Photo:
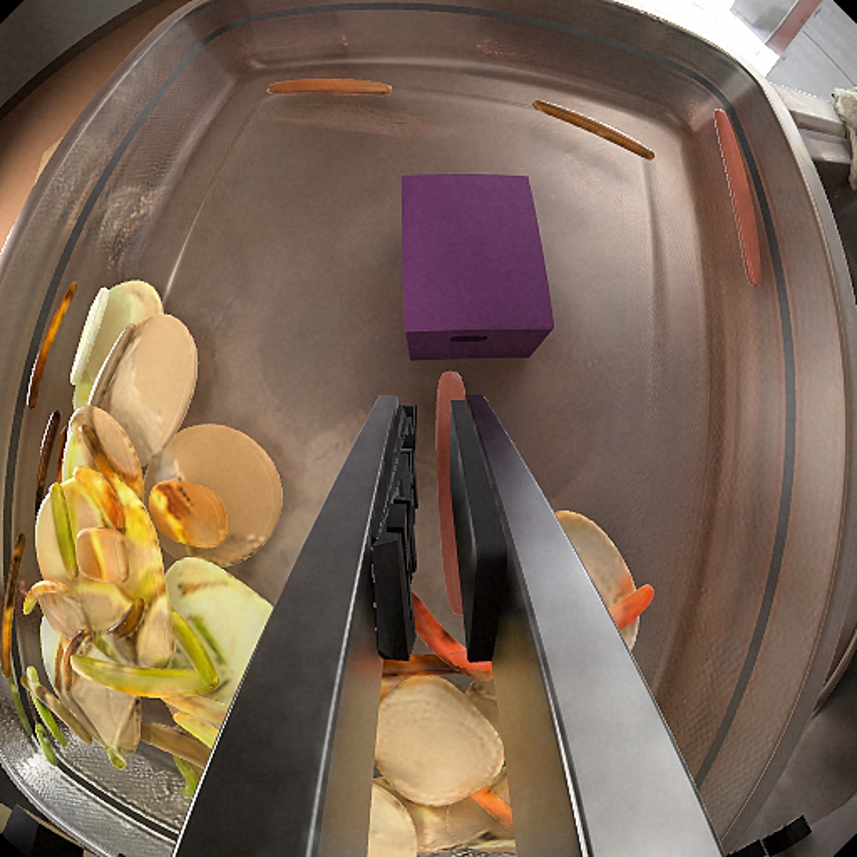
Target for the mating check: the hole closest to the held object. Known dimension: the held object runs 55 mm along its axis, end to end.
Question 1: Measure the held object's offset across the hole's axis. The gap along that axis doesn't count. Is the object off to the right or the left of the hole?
It's off to the left.
